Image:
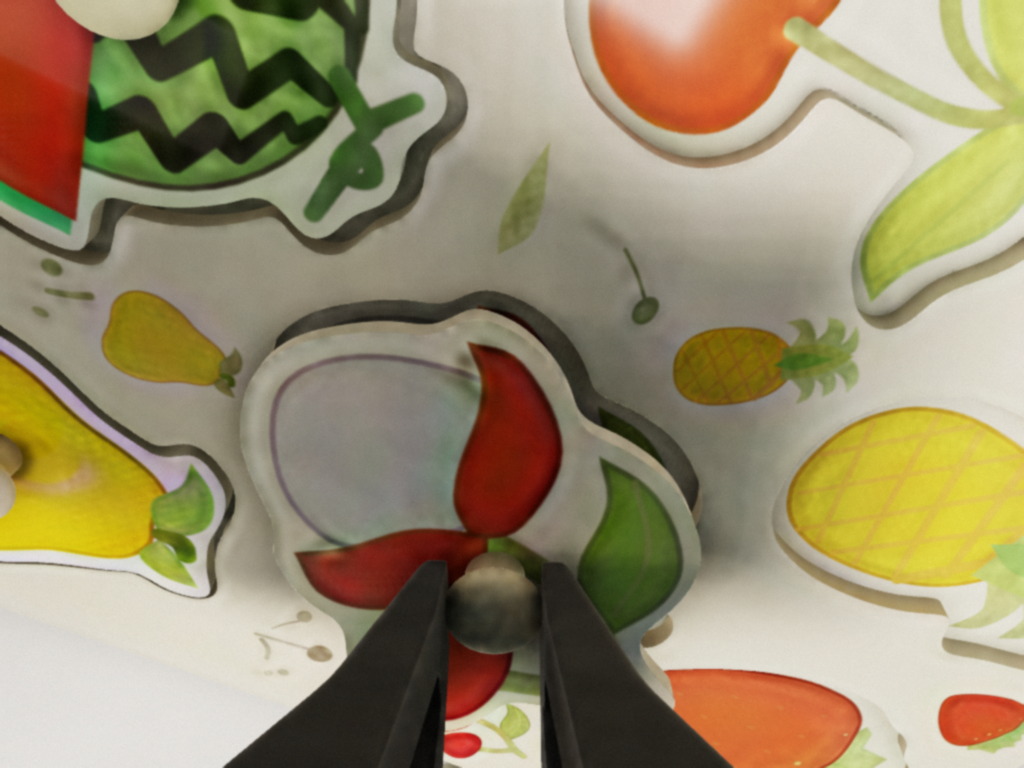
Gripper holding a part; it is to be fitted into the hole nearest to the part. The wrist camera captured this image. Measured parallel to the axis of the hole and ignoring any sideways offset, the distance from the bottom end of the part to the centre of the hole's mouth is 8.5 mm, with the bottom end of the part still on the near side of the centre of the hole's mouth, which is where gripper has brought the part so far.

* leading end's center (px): [487, 539]
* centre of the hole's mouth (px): [496, 499]
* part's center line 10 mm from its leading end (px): [485, 584]
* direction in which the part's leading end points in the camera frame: [0.00, -0.41, 0.91]
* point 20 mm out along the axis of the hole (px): [488, 604]
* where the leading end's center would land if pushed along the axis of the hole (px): [490, 497]
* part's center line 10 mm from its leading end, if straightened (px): [483, 593]
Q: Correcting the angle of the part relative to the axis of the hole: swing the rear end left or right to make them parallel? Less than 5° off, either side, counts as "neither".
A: neither
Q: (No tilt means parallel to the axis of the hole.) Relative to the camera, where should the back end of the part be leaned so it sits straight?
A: Away from the camera
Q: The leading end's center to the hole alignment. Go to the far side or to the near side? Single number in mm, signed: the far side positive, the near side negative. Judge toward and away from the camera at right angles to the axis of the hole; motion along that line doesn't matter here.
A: 0.3
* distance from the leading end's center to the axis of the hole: 0.9 mm
